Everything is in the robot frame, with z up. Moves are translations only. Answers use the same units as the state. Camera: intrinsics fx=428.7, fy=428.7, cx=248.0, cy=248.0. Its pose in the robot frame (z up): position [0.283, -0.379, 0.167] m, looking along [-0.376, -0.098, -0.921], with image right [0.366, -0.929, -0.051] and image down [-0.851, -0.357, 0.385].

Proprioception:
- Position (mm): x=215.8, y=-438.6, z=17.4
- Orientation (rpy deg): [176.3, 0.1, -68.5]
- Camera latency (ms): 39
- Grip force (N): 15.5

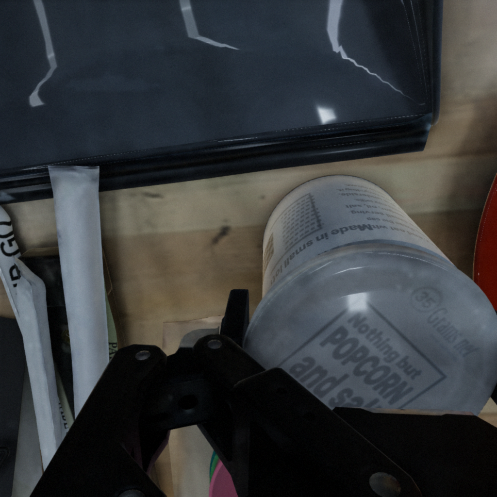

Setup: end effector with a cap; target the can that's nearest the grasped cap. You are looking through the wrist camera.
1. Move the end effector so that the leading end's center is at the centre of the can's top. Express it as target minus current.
x=-0.2, y=-4.4, z=-11.3

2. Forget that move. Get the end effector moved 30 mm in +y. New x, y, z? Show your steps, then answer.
Now at x=215.8, y=-438.6, z=17.4
Move by x=0.0, y=30.0, z=0.0
x: 215.8 + 0.0 = 215.8
y: -438.6 + 30.0 = -408.6
z: 17.4 + 0.0 = 17.4
Answer: x=215.8, y=-408.6, z=17.4
